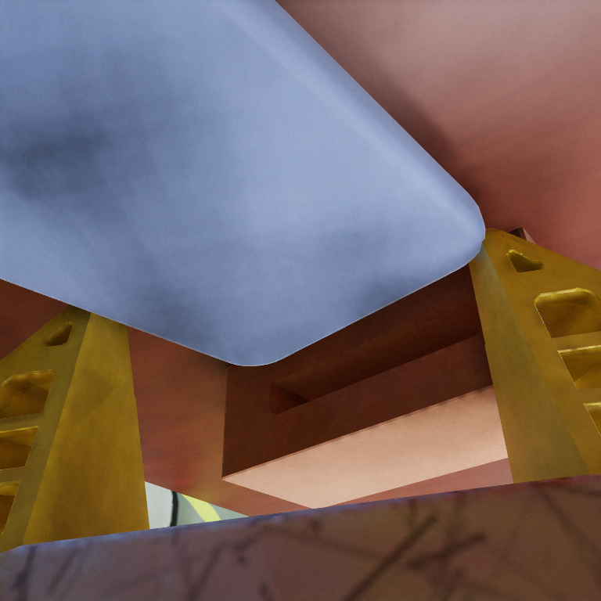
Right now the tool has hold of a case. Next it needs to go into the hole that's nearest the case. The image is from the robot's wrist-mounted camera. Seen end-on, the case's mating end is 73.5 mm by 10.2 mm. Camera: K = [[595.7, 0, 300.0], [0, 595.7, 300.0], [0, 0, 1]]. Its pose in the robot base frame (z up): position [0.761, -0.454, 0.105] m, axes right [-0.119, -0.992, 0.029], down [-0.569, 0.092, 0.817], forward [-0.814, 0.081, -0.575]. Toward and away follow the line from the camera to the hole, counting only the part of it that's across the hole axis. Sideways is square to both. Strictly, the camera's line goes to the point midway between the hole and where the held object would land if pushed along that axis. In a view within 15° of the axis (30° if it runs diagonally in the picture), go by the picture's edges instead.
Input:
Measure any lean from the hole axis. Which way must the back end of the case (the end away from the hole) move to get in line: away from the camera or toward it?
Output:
Away from the camera
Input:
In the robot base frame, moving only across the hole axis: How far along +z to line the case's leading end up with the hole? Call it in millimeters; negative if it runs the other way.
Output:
-3
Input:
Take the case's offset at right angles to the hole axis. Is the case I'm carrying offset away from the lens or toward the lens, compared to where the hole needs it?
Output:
It's offset toward the lens.
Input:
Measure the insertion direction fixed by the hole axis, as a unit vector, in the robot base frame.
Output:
[-0.83, -0.55, 0.00]
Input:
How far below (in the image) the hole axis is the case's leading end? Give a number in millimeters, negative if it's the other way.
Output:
-12
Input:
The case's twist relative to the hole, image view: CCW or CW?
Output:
CCW
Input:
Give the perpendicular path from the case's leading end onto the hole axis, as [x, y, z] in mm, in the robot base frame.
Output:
[-10.4, 15.7, -2.8]
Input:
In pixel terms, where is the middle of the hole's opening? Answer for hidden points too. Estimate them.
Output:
[363, 361]
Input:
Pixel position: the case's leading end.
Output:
[361, 303]
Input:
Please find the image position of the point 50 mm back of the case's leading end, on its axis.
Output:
[204, 213]
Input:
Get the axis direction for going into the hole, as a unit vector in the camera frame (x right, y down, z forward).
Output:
[0.65, 0.42, 0.63]
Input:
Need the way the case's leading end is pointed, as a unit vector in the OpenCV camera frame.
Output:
[0.65, 0.34, 0.68]
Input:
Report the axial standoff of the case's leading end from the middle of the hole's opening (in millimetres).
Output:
28 mm
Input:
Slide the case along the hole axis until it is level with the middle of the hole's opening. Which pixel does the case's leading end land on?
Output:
[421, 346]
